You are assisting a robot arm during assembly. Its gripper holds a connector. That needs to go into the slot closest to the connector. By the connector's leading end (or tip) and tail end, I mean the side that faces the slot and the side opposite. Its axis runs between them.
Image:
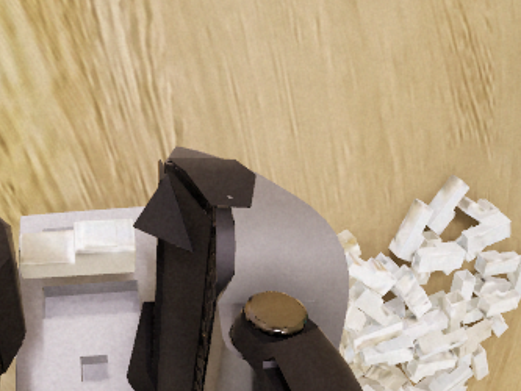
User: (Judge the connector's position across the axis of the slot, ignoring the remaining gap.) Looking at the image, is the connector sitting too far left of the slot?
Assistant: Yes
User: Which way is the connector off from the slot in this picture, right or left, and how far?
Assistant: Left, 1.6 mm
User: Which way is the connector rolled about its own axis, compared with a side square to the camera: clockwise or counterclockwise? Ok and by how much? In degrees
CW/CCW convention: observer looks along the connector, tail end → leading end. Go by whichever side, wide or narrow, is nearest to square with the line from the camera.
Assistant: clockwise, 4°
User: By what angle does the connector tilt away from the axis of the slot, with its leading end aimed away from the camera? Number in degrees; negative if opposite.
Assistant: 0
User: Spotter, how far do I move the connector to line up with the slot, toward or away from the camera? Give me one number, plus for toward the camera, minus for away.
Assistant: -0.9 mm
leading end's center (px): (78, 259)
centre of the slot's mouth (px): (90, 299)
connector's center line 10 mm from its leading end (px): (75, 234)
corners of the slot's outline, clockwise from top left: (41, 286), (138, 279), (141, 311), (41, 318)
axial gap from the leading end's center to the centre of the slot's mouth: 21.4 mm
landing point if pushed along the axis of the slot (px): (85, 302)
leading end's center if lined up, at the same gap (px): (84, 255)
